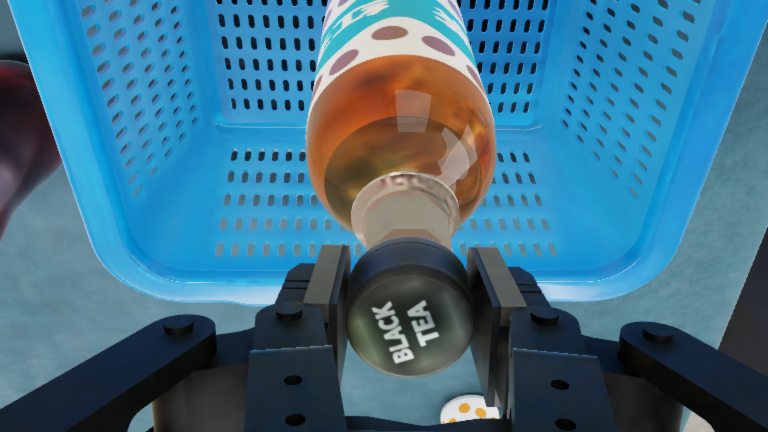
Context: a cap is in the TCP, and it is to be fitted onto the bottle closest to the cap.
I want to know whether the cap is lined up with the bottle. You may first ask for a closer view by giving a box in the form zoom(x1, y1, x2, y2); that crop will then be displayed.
zoom(300, 160, 540, 400)
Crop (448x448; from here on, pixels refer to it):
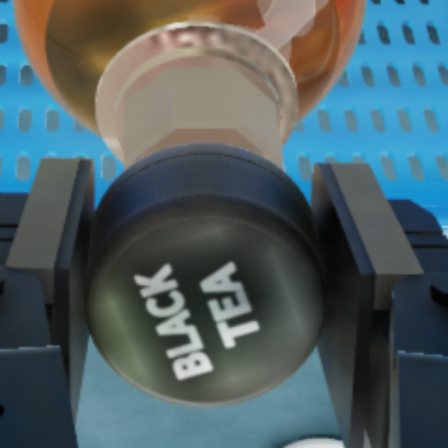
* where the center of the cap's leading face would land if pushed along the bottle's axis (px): (197, 154)
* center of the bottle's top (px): (201, 182)
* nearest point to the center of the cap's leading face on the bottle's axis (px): (207, 275)
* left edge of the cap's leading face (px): (89, 252)

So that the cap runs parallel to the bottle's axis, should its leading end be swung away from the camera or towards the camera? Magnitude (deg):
15° towards

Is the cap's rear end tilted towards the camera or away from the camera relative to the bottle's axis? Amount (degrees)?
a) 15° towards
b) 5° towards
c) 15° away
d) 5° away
a
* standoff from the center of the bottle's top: 18.8 mm
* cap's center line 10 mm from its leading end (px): (204, 285)

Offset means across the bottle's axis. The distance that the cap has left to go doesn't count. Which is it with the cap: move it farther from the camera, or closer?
Move it farther from the camera, 5.5 mm.

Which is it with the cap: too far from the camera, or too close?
Too close to the camera, 5.5 mm.
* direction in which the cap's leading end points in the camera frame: [0.02, -0.38, 0.93]
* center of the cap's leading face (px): (203, 245)
